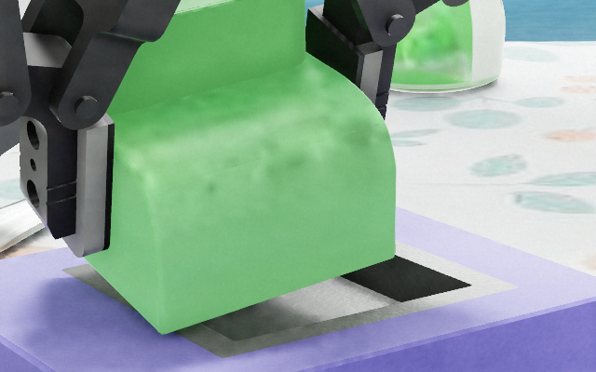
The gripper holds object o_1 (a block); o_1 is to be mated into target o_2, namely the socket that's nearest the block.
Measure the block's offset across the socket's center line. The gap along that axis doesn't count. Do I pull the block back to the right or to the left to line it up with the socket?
right

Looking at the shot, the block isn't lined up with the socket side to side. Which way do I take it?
Right

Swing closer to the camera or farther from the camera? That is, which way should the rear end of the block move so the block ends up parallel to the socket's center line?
Farther

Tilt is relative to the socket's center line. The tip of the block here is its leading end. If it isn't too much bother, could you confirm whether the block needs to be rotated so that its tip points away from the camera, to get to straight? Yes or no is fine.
No
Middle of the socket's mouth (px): (283, 278)
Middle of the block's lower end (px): (215, 237)
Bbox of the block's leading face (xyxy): [41, 155, 396, 336]
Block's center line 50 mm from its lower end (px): (208, 43)
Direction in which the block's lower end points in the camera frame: [0.01, 0.88, 0.47]
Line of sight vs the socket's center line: 72.6 degrees
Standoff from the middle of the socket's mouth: 10 mm
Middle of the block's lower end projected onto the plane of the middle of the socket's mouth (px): (216, 279)
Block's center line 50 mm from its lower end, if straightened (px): (206, 28)
